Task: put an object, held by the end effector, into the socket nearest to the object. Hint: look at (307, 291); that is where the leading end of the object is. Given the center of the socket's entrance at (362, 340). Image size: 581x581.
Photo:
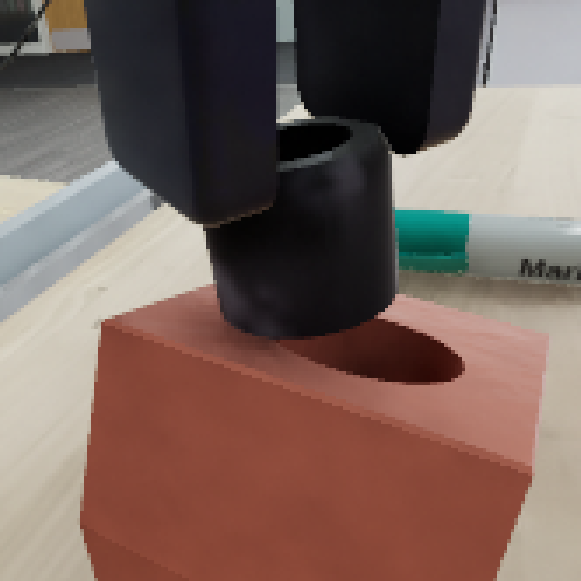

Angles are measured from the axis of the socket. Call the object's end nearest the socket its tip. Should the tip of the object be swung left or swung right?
It should be swung left.
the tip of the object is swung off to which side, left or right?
right
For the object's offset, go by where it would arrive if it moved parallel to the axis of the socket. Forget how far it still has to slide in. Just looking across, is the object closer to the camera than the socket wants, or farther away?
closer
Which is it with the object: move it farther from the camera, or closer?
Move it farther from the camera, 2 mm.
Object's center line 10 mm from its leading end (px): (296, 207)
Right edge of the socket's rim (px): (466, 364)
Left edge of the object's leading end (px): (221, 294)
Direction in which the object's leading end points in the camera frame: [0.18, 0.85, 0.49]
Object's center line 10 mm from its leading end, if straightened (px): (326, 203)
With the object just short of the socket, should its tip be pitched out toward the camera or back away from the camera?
Out toward the camera
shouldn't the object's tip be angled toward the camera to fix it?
yes
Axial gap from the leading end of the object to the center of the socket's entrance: 5 mm
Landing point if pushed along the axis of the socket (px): (298, 332)
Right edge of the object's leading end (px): (401, 287)
